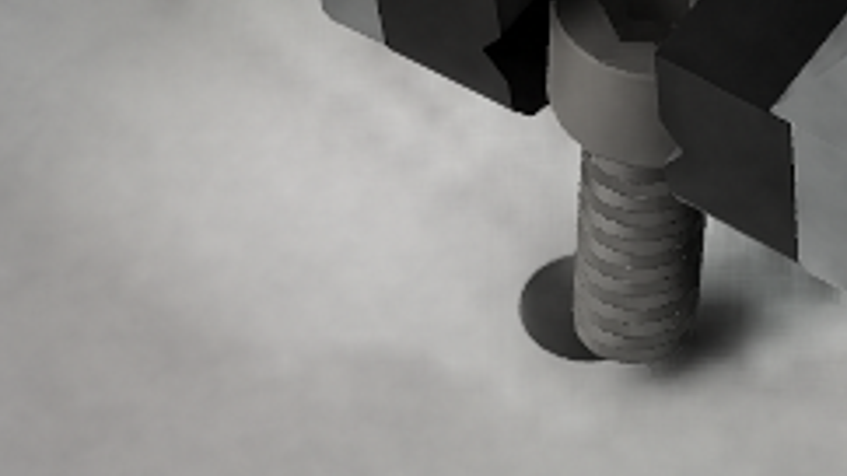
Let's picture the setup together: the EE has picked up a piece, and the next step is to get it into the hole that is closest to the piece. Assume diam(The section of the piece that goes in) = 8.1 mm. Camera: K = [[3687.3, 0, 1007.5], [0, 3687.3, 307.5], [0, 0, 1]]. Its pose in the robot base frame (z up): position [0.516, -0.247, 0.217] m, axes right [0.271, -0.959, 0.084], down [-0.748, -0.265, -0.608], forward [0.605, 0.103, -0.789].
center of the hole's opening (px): (589, 305)
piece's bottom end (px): (634, 318)
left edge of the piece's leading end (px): (571, 316)
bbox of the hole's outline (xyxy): [521, 252, 657, 359]
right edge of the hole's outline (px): (657, 305)
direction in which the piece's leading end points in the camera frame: [-0.12, 0.67, 0.73]
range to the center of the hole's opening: 24.7 cm
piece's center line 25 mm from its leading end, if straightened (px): (635, 67)
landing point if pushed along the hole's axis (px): (634, 336)
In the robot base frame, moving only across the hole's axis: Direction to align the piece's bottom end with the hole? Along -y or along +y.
+y
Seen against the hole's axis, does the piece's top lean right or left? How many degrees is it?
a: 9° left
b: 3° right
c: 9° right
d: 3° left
b
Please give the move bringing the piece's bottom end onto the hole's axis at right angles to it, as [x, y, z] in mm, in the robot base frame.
[1.4, 3.6, 0.0]
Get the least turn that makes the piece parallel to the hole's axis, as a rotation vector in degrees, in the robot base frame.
[-1, -6, 0]
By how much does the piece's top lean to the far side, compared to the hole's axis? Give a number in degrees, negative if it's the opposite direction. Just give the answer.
5
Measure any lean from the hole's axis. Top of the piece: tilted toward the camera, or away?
Away
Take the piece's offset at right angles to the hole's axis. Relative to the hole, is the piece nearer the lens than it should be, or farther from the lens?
Nearer
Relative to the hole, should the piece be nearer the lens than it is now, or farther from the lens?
Farther
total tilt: 6°
